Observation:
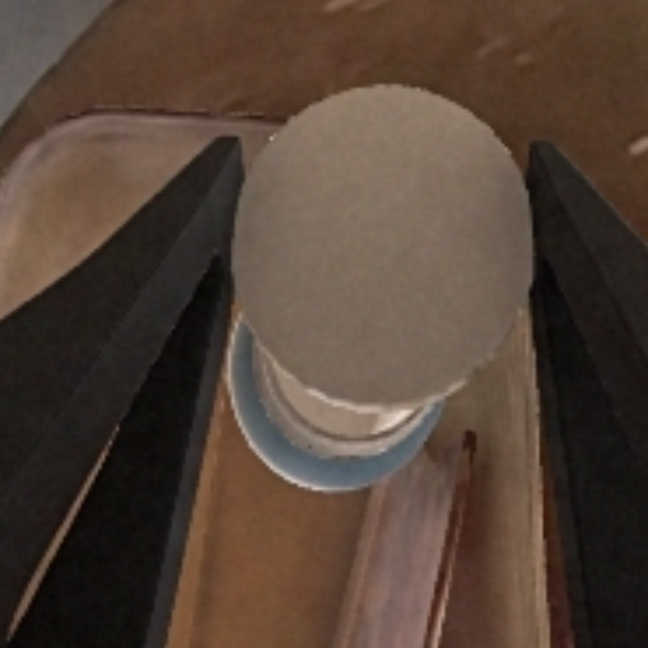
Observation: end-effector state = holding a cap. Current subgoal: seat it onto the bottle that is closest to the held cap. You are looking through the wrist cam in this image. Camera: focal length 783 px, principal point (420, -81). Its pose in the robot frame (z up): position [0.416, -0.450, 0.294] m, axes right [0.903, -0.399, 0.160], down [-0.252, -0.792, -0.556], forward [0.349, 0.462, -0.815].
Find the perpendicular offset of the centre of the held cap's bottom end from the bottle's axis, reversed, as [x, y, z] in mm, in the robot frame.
[-2.6, -6.1, 0.0]
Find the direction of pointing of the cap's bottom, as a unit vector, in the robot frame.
[0.11, -0.06, -0.99]
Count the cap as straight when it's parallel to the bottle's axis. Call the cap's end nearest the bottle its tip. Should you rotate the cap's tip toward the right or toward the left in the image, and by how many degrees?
Toward the left, 7.3°
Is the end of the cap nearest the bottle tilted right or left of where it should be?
right
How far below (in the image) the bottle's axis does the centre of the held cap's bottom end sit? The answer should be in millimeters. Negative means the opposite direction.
-7
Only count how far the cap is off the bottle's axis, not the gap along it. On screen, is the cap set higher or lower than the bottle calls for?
higher
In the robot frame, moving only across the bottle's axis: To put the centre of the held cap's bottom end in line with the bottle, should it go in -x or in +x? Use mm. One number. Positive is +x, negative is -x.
-3
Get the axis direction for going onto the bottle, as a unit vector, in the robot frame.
[0.00, 0.00, -1.00]
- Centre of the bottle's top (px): (359, 332)
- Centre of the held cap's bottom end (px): (384, 250)
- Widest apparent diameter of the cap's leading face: 299 px
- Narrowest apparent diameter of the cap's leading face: 278 px
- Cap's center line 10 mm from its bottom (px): (384, 233)
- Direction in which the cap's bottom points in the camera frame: [-0.03, 0.57, 0.82]
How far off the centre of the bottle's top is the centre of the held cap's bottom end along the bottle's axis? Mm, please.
Hard to tell from nearly end-on: roughly 30 to 47 mm. A look from the side would help.
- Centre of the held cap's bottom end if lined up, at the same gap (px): (384, 299)
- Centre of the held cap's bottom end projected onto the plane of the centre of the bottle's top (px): (359, 292)
